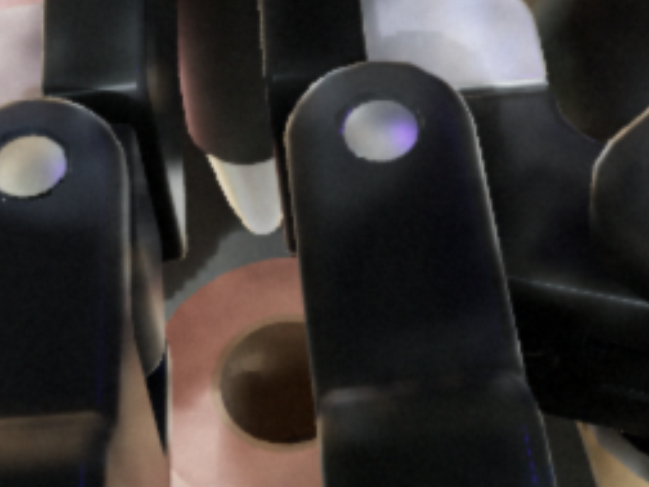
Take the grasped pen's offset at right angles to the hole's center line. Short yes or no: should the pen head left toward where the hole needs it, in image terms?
Yes
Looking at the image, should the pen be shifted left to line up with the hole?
Yes
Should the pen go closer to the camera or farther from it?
Closer
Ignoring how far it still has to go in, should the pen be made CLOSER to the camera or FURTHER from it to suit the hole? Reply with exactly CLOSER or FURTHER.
CLOSER
